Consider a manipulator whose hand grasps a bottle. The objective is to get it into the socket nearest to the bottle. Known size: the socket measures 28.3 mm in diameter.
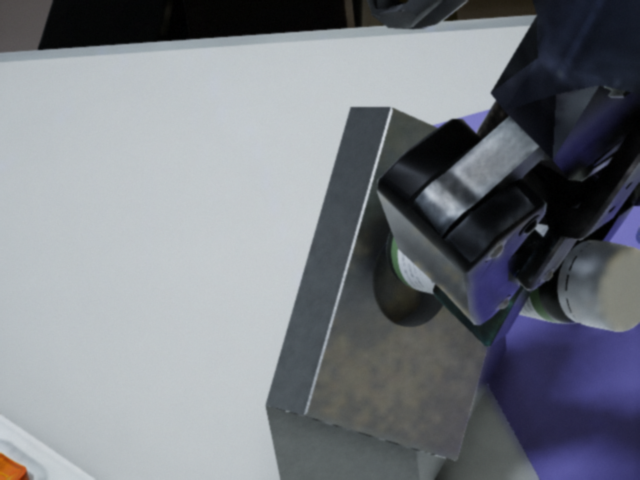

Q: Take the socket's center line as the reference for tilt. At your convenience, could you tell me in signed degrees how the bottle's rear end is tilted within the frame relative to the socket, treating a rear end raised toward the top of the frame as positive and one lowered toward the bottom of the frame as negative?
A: -4°
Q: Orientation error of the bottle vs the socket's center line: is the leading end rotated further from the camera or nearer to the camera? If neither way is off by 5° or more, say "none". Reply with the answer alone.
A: none
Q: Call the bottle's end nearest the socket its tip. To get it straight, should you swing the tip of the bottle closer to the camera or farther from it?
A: farther
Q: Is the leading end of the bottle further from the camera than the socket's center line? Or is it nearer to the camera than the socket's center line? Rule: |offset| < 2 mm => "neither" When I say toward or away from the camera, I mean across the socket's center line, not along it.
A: Nearer
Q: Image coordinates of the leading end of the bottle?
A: (414, 245)
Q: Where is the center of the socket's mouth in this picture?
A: (412, 277)
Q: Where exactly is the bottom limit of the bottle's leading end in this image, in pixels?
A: (407, 285)
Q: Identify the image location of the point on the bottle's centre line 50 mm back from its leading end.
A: (542, 272)
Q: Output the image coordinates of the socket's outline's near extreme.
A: (372, 273)
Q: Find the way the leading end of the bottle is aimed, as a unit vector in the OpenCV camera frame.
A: [-0.62, -0.14, 0.78]
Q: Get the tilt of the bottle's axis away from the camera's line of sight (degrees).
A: 42°
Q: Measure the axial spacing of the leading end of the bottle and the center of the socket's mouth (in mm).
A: 4 mm
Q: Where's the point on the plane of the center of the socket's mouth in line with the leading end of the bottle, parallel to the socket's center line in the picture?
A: (404, 244)
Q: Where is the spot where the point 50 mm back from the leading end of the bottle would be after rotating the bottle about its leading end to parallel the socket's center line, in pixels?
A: (534, 257)
